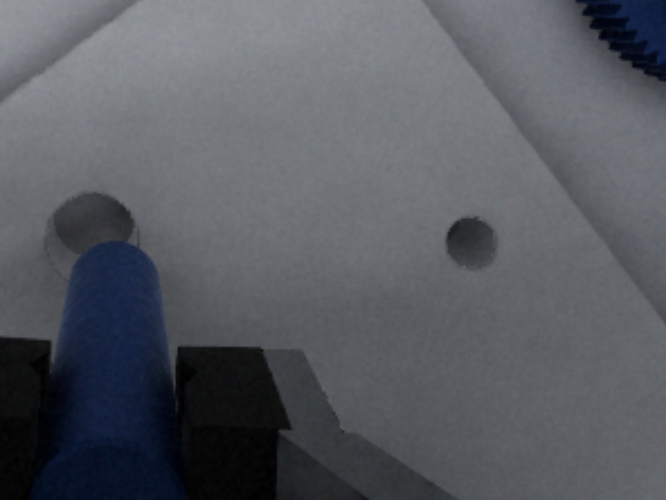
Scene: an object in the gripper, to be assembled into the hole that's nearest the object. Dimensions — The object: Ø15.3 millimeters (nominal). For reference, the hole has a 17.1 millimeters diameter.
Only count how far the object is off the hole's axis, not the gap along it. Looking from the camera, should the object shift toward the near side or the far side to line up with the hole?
Near side

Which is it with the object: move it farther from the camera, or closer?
Move it closer to the camera, 1.4 mm.

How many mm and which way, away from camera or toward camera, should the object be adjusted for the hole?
1.4 mm toward the camera.

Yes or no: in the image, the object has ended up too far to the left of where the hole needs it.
No
